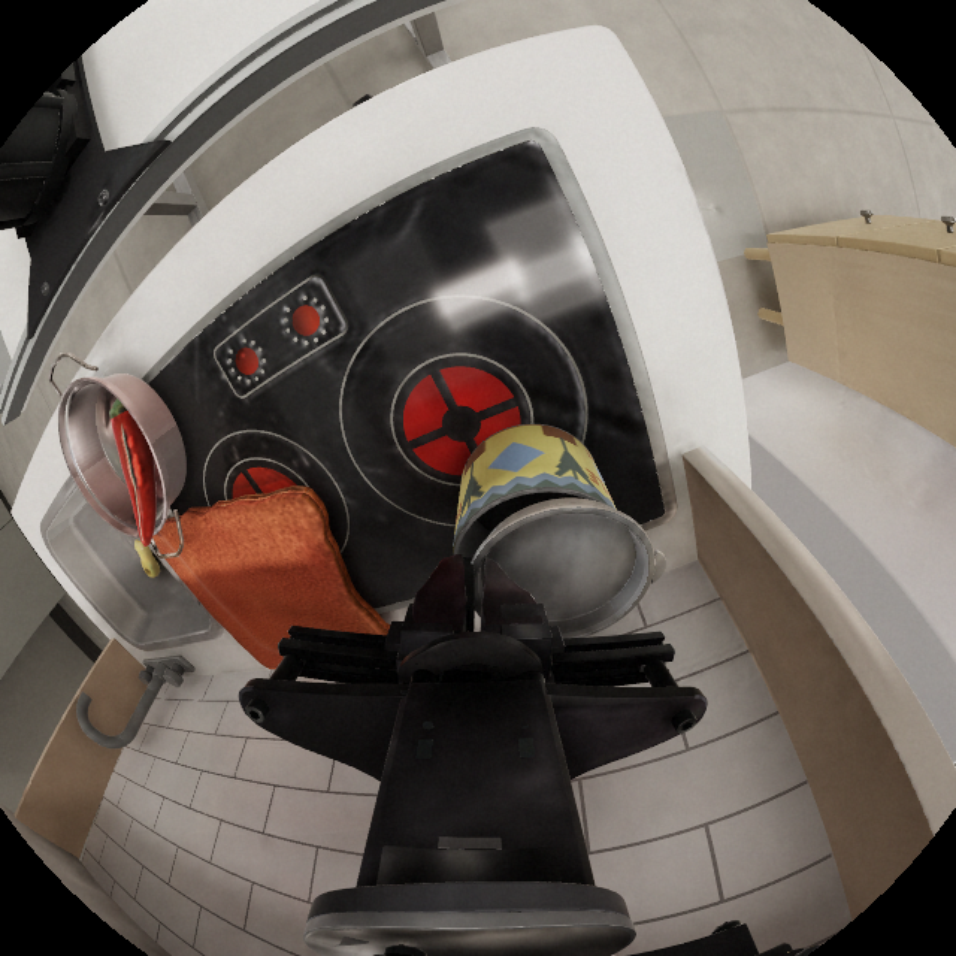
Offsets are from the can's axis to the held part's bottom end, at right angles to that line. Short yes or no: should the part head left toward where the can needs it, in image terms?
Yes
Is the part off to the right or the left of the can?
It's off to the right.
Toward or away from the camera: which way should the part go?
Toward the camera
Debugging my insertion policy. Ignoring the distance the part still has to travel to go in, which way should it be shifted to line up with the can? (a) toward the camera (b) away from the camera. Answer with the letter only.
a
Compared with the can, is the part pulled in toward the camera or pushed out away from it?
Pushed out
